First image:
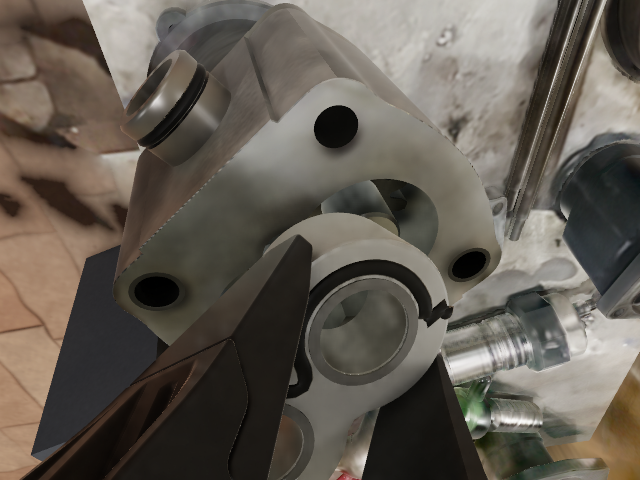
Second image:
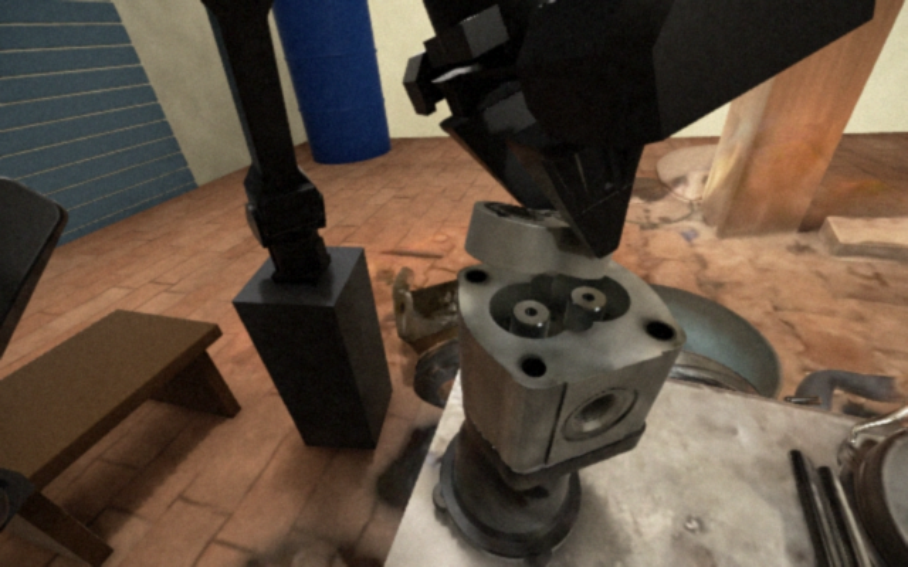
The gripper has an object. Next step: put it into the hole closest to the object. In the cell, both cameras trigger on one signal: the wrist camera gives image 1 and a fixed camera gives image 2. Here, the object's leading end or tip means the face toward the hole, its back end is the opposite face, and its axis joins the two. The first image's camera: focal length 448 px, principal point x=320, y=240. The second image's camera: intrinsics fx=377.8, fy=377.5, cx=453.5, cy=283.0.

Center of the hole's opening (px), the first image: x=325, y=277
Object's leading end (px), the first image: x=285, y=340
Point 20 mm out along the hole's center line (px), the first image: x=342, y=329
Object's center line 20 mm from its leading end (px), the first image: x=308, y=386
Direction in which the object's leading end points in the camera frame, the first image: [-0.31, -0.29, 0.90]
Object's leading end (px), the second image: x=535, y=260
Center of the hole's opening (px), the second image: x=559, y=301
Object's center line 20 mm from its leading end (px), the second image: x=547, y=221
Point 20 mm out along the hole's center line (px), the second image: x=565, y=269
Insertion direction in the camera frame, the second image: [0.02, 0.78, 0.62]
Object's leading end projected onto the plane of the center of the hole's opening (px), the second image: x=531, y=293
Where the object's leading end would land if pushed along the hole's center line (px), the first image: x=274, y=283
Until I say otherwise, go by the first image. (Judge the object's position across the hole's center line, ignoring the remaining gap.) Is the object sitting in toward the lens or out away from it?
in
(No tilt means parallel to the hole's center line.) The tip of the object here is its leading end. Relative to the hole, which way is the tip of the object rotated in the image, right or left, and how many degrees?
Left, 9.4 degrees
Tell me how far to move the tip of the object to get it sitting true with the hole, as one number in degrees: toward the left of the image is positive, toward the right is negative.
-9.4°
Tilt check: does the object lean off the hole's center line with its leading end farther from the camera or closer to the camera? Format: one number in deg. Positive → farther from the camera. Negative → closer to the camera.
18.7
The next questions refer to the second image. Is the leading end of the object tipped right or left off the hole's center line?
Left
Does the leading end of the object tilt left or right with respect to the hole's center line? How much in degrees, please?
Left, 8.5°
